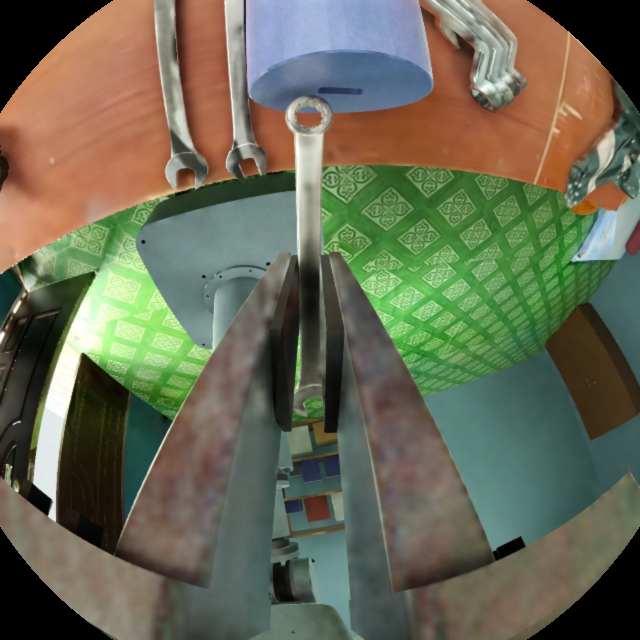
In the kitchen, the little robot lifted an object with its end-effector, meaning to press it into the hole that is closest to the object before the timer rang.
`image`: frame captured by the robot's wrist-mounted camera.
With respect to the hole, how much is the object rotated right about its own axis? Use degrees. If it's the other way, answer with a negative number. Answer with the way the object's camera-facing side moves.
-1.5
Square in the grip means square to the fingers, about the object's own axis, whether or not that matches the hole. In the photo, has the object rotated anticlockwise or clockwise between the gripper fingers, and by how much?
It has rotated 7.4° clockwise between the fingers.
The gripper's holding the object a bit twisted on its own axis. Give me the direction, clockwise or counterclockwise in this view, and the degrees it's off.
Clockwise, 7.4°
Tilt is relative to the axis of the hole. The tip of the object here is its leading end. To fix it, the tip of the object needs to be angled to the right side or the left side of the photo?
It needs to be angled to the left side.
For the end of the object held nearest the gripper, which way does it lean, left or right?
left
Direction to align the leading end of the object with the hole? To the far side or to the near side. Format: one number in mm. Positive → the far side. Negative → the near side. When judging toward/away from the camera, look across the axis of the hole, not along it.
4
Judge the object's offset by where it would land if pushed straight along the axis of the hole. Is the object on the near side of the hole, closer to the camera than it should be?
Yes
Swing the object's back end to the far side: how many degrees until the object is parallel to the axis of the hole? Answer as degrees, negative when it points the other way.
1.1
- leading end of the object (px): (309, 96)
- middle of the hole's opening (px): (341, 90)
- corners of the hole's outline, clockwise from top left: (319, 87), (366, 89), (360, 95), (316, 93)
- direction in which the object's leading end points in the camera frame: [0.00, -0.88, -0.47]
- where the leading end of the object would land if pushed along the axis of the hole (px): (308, 88)
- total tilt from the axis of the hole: 3.8°
